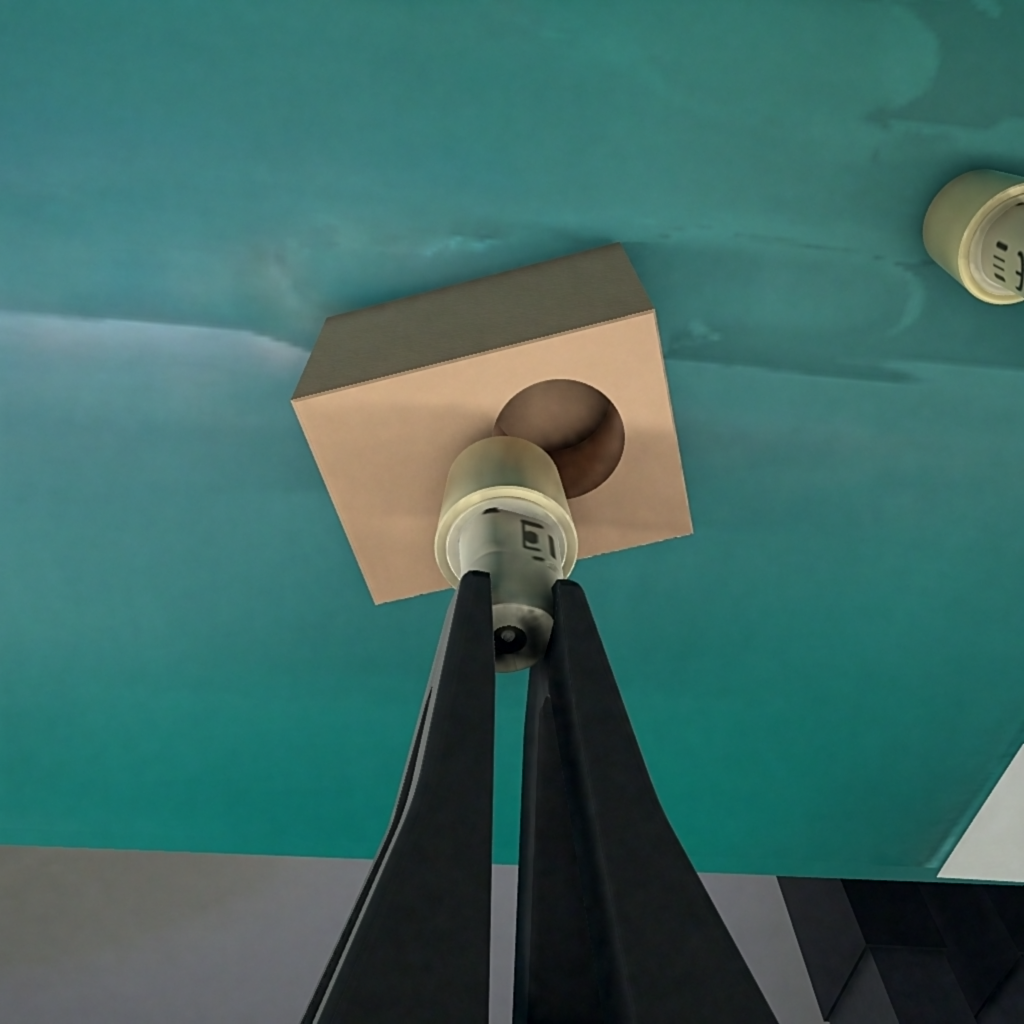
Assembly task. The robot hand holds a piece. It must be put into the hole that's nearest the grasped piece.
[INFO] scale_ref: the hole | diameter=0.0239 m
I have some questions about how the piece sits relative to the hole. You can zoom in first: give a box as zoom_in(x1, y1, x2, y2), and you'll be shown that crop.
zoom_in(320, 210, 730, 620)
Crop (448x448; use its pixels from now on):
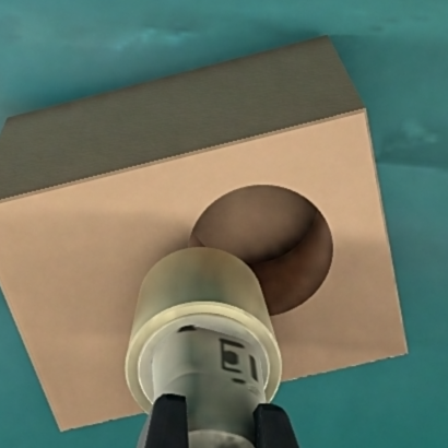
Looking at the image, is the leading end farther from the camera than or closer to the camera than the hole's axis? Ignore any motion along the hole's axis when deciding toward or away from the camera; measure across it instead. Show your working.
Leading end at (200, 302), hole at (260, 253)
Gap along the axis ≈ 6.6 mm
Pushed straight in, it lands at (199, 282)
Its miss has a component of 22.5 px farther from the camera
Scale that way ≈ 5.44 px/mm
Offset = 22.5 / 5.44 = 4.1 mm
Answer: Farther
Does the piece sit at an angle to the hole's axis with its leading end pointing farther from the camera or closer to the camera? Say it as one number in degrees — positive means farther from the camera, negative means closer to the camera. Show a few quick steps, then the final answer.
If it were straight, the piece would be seen about 30° from end-on
It's seen about 30° from end-on
Its rear end leans 30 - 30 = 0°
Answer: 0
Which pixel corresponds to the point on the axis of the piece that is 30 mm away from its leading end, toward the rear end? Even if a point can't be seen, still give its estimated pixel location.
(205, 416)
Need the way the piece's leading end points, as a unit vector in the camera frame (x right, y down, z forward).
[-0.03, -0.53, 0.85]
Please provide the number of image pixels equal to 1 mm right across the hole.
6.2
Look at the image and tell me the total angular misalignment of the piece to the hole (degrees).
1 degree
